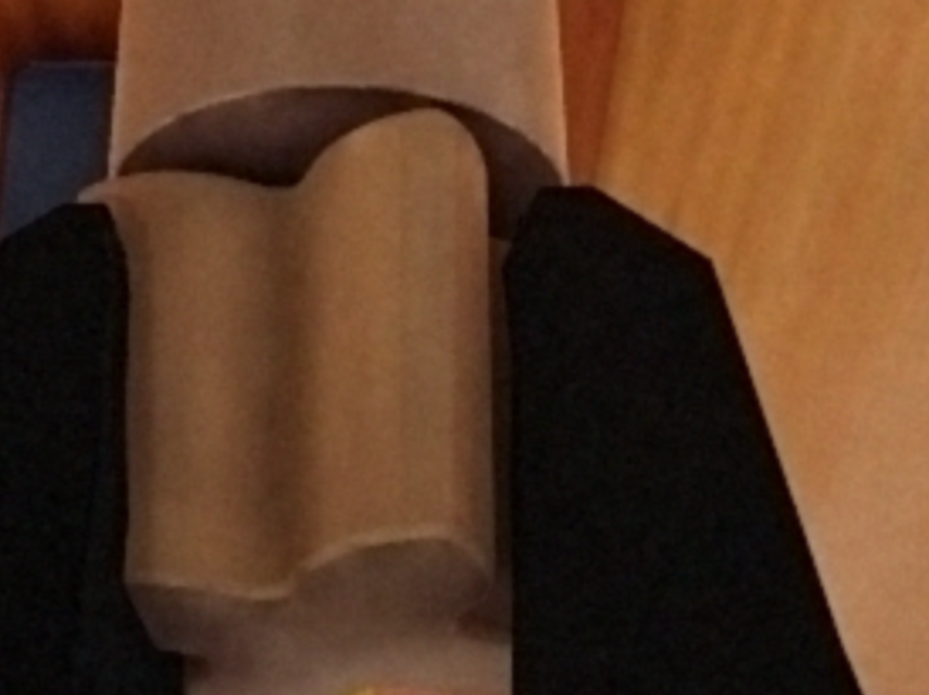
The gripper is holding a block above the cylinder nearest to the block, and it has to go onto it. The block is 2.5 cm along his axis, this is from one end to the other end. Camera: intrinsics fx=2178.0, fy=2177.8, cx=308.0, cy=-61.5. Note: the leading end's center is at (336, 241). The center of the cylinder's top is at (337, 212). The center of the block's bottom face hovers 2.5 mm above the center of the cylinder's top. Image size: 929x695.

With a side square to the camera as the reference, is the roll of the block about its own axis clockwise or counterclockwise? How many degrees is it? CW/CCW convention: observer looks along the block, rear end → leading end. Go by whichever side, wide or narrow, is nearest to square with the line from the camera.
Counterclockwise, 25°
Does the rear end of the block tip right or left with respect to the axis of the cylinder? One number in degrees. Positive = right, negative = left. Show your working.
Leading end at (336, 241)
20 mm back along its center line: (328, 555)
If it were straight, that would be at (332, 558)
The difference has a component of 4.4 px left
At about 17.87 px/mm, that's 4.4 / 17.87 = 0.2 mm
Its rear end leans asin(0.2 / 20) = 1° that way, so its leading end points right
=> -1
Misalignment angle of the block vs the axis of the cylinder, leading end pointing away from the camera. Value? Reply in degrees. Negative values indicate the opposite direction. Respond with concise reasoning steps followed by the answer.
If it were straight, the block would be seen about 61° from end-on
It's seen about 60° from end-on
Its rear end leans 61 - 60 = 1° toward the camera, so its leading end points away from the camera
=> 1
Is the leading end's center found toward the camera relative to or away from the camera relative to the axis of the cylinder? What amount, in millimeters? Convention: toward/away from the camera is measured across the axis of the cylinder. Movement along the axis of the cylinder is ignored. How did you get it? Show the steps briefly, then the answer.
Leading end at (336, 241), cylinder at (337, 212)
Gap along the axis ≈ 2.5 mm
Pushed straight on, it lands at (336, 205)
Its miss has a component of 6.0 px toward the camera
Scale that way ≈ 7.93 px/mm
Offset = 6.0 / 7.93 = 0.8 mm
=> Toward, 0.8 mm
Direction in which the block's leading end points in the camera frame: [0.03, -0.79, 0.61]
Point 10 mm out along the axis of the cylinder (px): (335, 359)
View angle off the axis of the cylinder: 61°
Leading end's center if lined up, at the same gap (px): (337, 247)
